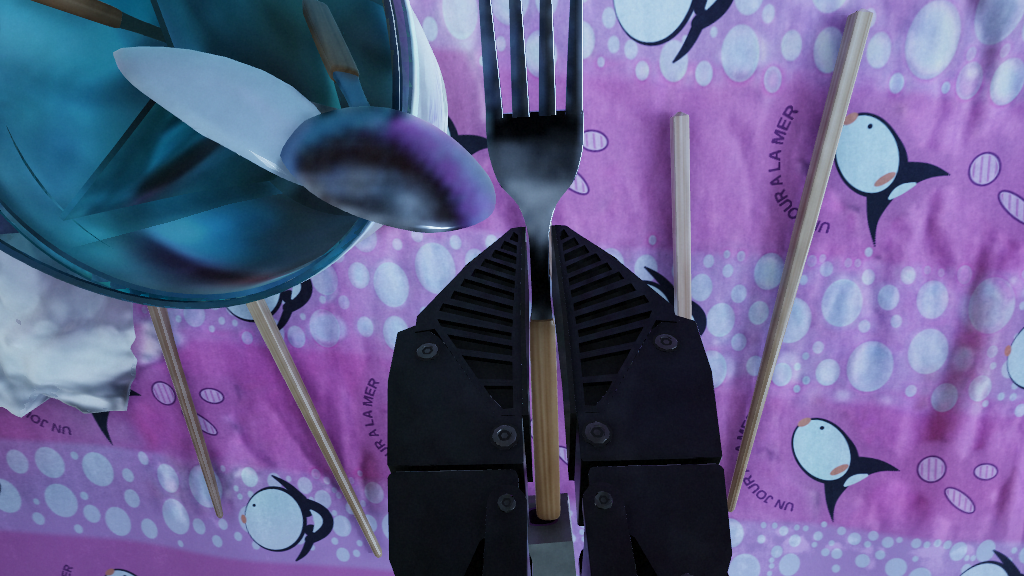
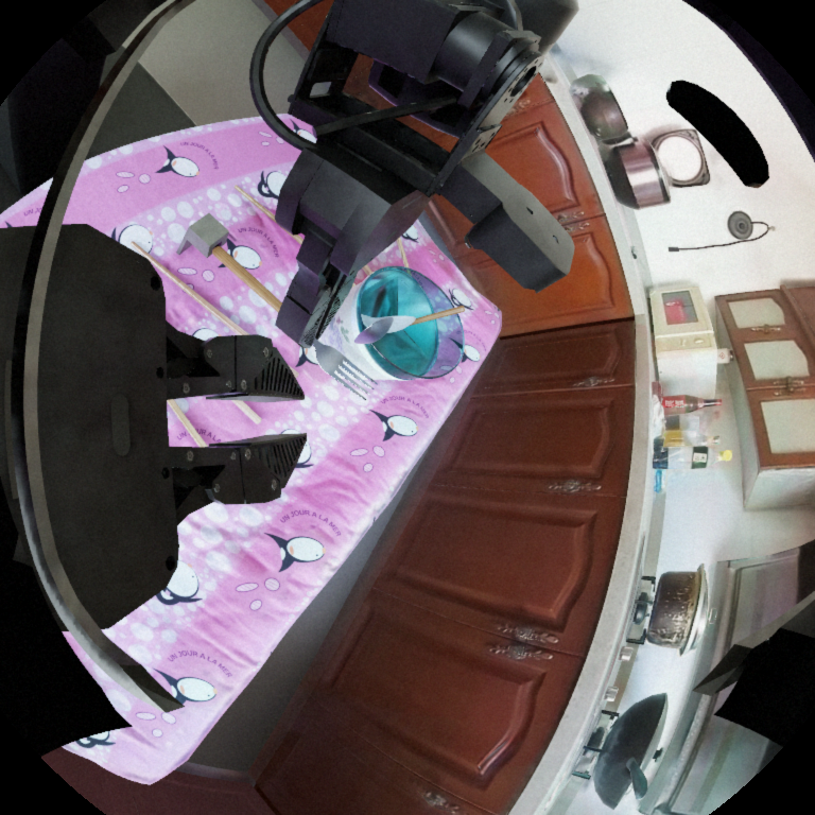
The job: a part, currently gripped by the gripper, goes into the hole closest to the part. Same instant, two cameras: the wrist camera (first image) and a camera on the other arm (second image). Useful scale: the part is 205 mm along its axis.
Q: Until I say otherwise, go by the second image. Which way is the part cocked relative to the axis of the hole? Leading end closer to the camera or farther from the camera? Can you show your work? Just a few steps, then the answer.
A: If it were straight, the part would be seen about 71° from end-on
It's seen about 64° from end-on
Its tail end leans 71 - 64 = 7° closer to the camera, so its leading end points farther from the camera
=> Farther
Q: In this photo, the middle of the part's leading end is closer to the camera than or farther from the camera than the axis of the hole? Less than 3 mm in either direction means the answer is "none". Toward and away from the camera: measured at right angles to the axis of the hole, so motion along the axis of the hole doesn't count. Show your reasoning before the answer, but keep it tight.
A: The second image: leading end at x=215, y=248, hole at x=216, y=247
The first image: leading end at x=548, y=515, hole at x=541, y=516
Let g be the gap along the axis, d the offset away from the second image's camera, and s the offset downward in the second image
s ≈ 2.4 mm
In the second image it looks -0.1 mm out along the axis: 0.94 g + 0.33 d = -0.1
In the first image it looks -0.1 mm out along the axis: 0.62 g + 0.71 d + 0.34 s = -0.1
Solving: g = 0.5 mm, d = -1.7 mm
=> none
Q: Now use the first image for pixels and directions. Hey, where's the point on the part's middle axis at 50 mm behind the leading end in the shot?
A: x=545, y=437
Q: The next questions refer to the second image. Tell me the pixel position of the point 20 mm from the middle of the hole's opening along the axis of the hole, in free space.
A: x=230, y=259
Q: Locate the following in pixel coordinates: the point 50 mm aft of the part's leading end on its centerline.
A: x=249, y=280
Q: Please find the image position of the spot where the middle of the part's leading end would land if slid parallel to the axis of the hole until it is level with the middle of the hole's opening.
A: x=214, y=248
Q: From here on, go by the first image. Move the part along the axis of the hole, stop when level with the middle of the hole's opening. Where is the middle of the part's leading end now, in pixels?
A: x=548, y=516
